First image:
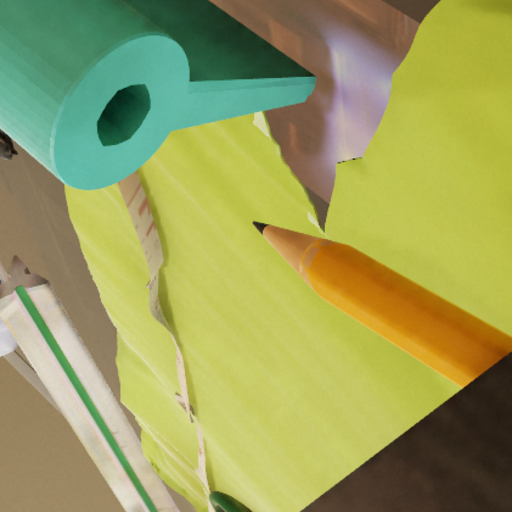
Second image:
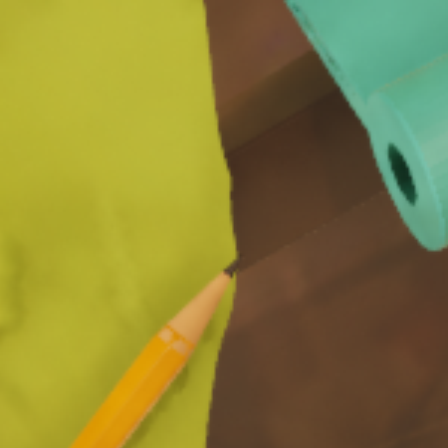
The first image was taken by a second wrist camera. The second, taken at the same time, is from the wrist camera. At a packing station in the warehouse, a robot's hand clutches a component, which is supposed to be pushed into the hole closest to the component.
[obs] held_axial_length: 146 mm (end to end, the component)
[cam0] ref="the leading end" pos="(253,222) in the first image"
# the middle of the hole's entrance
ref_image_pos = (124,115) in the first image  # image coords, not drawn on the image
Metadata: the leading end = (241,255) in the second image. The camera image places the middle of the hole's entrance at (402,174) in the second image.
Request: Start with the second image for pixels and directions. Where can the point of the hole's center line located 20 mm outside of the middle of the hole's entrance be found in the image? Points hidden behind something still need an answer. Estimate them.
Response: (282,234)
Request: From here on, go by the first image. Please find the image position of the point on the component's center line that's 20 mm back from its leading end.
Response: (339,274)
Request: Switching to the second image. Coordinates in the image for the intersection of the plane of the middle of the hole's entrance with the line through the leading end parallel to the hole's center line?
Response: (402,174)
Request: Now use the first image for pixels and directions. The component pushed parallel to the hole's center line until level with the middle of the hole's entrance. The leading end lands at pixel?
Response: (122,117)
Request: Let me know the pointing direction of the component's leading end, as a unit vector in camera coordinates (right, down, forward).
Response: [-0.53, -0.37, 0.76]
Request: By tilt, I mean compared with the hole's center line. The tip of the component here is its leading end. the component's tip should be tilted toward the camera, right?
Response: yes
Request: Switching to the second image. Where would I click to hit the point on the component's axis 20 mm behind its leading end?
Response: (166,355)
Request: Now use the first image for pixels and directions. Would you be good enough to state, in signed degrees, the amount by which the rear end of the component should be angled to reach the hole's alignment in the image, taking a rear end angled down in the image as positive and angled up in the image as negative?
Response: +5°
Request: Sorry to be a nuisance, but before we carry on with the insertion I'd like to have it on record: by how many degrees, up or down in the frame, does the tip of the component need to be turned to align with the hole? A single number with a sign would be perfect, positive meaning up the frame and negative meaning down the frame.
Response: +5°
